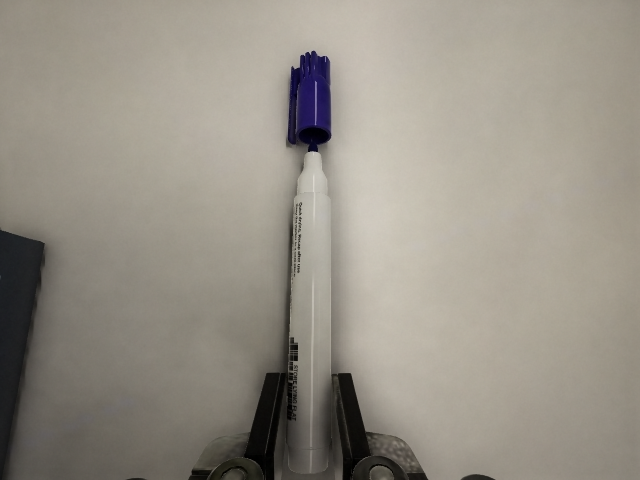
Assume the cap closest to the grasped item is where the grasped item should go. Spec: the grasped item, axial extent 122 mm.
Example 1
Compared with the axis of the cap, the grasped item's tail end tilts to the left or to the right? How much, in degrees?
0°
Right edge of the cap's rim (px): [328, 136]
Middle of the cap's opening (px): [313, 136]

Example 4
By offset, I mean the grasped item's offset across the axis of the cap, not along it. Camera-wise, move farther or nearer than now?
Nearer
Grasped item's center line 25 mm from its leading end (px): [312, 192]
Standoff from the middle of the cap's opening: 2 mm
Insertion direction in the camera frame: [0.00, -0.97, 0.23]
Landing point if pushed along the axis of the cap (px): [313, 138]
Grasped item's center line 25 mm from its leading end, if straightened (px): [312, 194]

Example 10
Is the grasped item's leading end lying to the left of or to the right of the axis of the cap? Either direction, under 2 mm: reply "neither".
neither
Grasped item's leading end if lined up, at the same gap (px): [313, 139]
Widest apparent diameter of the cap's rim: 30 px
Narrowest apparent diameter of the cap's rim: 17 px
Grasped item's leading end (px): [313, 141]

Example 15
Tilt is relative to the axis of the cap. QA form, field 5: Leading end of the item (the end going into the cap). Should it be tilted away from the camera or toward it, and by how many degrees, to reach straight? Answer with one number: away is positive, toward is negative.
-5°

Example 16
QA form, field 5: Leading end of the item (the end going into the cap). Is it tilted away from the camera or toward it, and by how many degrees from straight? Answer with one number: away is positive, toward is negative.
5°
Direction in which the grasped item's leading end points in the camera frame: [0.01, -0.95, 0.32]
